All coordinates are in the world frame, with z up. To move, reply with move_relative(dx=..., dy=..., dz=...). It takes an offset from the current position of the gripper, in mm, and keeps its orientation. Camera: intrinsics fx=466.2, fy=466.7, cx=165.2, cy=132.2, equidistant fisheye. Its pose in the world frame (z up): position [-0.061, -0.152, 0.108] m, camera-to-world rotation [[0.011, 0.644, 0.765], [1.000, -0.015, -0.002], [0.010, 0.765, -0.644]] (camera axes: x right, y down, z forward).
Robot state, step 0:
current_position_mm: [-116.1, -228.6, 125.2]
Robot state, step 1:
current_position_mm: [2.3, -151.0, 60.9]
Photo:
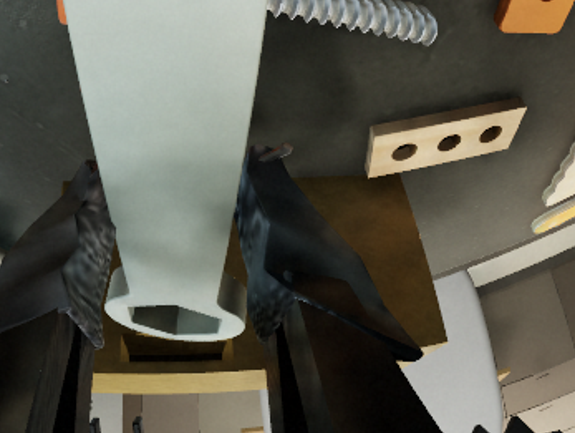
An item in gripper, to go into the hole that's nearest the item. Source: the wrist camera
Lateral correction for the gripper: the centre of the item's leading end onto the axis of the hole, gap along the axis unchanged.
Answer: move_relative(dx=0.0, dy=-0.1, dz=2.4)
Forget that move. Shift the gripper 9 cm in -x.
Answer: move_relative(dx=-90.0, dy=0.0, dz=0.0)
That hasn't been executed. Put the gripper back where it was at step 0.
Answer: move_relative(dx=-118.4, dy=-77.6, dz=64.3)
